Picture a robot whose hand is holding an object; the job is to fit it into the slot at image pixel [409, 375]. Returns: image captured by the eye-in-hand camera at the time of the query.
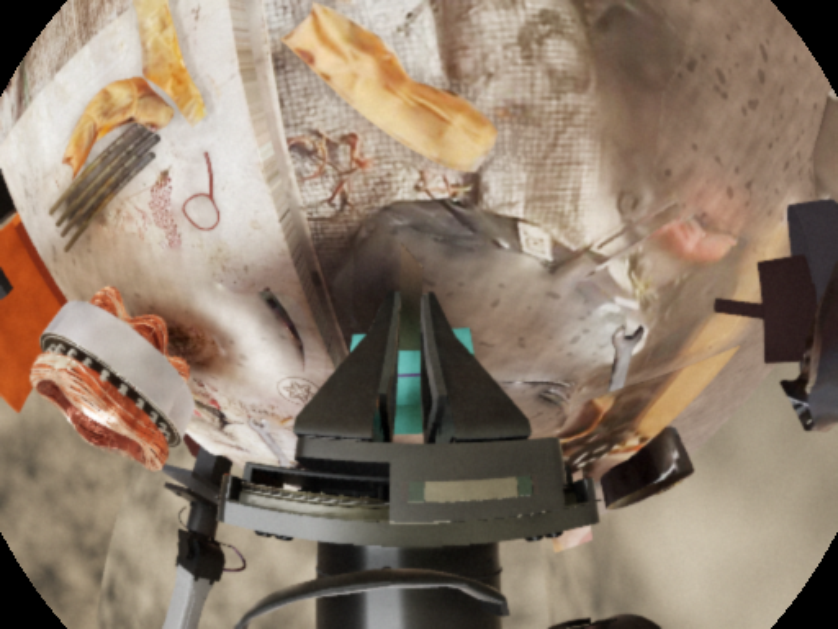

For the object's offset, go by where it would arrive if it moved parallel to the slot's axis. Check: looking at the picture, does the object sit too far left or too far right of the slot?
Too far right
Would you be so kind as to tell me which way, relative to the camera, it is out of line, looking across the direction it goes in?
Away from the camera
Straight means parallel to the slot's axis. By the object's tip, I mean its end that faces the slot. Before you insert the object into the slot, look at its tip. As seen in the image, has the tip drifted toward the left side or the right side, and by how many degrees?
The left side, 6 degrees
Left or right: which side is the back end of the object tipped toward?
Right
